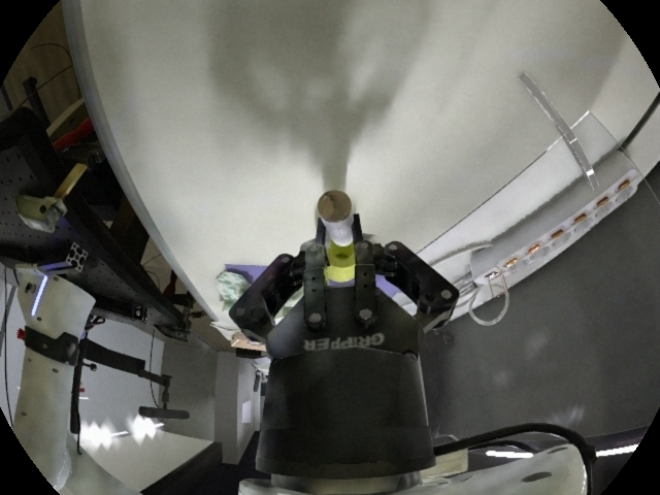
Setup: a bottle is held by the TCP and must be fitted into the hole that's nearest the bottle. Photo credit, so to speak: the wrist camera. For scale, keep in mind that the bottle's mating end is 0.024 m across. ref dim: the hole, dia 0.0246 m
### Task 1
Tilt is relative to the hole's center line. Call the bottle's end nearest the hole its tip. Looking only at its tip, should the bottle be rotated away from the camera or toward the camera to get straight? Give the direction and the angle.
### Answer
Toward the camera, 18°

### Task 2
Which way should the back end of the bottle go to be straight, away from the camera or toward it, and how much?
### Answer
Away from the camera, 18 degrees.

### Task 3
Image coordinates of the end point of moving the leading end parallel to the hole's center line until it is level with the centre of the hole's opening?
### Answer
(342, 248)

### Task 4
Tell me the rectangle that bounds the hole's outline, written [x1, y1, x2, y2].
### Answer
[330, 238, 353, 259]

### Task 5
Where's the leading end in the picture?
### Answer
(343, 236)

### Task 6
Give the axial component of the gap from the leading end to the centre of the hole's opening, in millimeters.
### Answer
23 mm

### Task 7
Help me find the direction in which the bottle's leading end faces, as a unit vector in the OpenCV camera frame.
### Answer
[0.13, 0.24, 0.96]

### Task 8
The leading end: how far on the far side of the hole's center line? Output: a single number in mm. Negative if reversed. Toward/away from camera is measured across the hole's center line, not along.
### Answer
0

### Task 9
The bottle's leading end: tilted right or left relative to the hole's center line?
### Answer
right

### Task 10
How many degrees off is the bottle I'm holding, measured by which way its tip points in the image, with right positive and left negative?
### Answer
5°
